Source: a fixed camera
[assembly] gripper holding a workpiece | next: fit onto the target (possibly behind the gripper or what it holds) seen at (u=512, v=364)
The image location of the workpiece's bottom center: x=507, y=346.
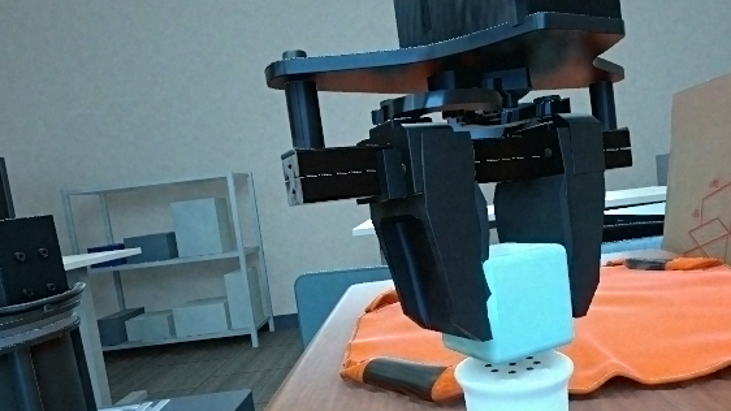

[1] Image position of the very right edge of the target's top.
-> x=573, y=359
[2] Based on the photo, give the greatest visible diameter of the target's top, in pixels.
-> 119
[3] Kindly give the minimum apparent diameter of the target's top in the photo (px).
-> 38
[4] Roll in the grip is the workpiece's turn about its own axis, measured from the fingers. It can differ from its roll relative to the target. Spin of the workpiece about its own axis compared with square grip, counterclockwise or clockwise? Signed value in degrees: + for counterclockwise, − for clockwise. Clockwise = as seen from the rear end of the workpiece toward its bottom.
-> -3
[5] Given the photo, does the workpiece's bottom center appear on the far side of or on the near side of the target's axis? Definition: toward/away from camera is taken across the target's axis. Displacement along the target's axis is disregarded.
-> Far side
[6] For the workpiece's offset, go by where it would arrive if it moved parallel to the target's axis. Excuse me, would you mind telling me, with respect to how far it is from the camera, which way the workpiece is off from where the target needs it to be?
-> Too far from the camera
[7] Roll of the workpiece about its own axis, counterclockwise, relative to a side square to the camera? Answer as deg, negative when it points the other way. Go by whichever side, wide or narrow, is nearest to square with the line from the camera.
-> 34
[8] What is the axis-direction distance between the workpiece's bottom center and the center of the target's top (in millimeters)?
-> 4.0
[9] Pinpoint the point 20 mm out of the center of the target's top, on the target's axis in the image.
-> x=504, y=285
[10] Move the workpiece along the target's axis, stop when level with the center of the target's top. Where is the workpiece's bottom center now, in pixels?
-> x=508, y=362
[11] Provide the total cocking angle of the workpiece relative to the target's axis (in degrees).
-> 1
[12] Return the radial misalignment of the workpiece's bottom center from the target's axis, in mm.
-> 1.9
